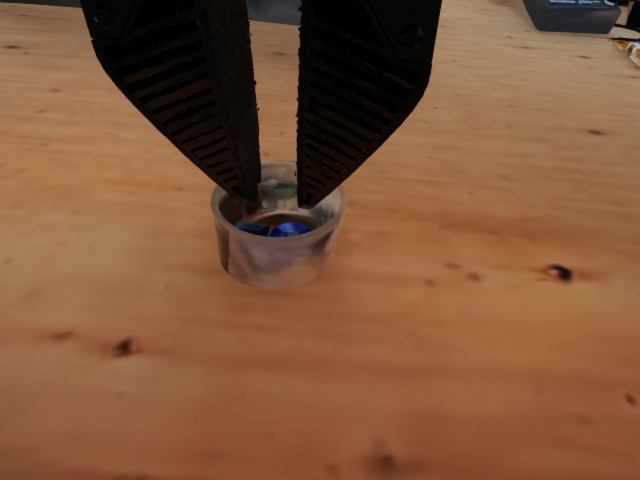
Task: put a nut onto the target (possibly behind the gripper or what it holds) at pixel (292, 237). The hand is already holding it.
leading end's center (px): [279, 201]
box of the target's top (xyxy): [268, 222, 316, 254]
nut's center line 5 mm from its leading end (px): [279, 186]
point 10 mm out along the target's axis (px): [293, 214]
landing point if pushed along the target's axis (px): [279, 247]
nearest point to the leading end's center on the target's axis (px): [293, 192]

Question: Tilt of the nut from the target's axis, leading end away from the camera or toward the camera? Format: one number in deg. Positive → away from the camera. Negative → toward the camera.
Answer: -16

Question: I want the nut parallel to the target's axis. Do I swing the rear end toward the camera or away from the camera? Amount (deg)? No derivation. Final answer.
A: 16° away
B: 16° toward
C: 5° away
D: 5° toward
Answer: B

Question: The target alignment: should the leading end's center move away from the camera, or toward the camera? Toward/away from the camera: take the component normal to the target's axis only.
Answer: away
